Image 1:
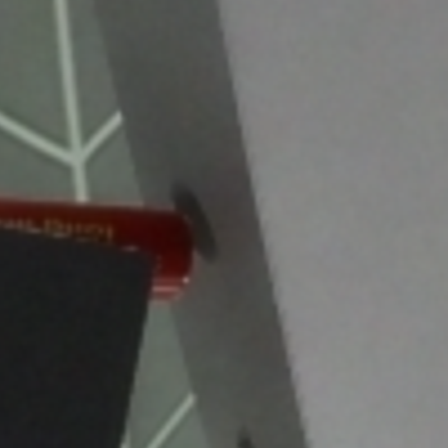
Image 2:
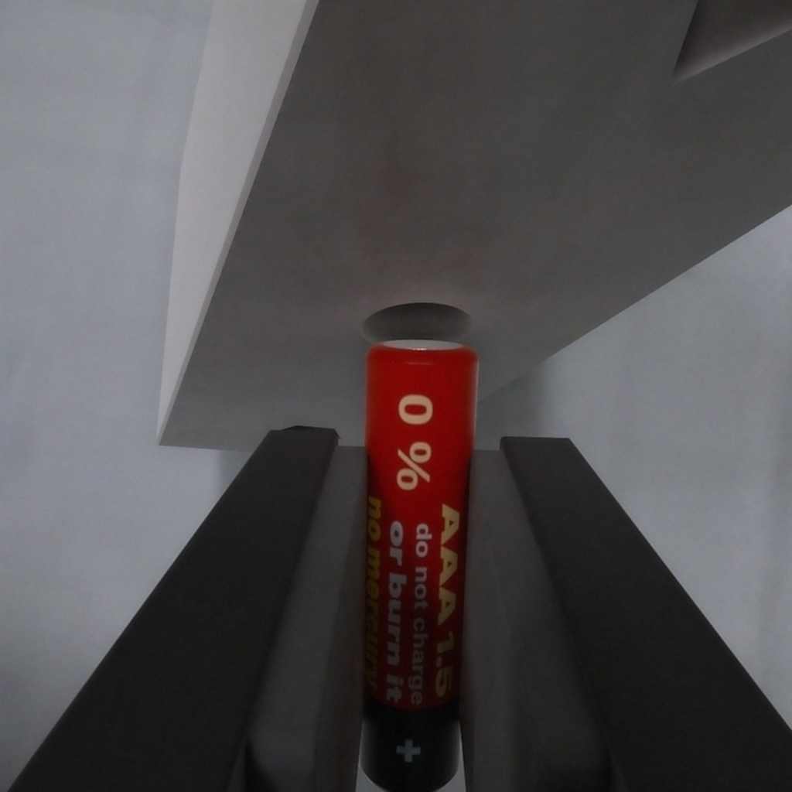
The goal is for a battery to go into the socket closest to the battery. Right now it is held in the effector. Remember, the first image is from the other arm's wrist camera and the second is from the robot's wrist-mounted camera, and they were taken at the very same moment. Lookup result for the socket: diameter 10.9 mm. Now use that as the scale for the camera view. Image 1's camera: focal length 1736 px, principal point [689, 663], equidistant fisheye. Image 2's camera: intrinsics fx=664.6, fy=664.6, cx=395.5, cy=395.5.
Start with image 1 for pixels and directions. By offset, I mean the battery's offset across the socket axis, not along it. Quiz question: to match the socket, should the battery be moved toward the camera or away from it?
Toward it
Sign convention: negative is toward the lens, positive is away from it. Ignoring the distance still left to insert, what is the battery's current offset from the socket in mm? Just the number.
1.1
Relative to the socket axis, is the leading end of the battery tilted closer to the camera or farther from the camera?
farther
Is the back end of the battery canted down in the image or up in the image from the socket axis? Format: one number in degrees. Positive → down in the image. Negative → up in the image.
-28
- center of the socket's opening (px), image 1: [193, 222]
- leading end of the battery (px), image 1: [179, 256]
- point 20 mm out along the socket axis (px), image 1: [38, 302]
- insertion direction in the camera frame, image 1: [0.77, -0.51, 0.38]
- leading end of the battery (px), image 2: [422, 343]
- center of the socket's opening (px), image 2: [417, 329]
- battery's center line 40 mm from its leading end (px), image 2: [409, 735]
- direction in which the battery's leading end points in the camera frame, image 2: [0.02, -0.98, -0.18]
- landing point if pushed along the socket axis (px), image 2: [421, 315]
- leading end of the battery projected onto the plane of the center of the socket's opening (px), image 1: [202, 244]
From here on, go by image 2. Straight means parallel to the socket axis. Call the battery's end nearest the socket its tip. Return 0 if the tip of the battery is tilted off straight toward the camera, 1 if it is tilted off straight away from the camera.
0
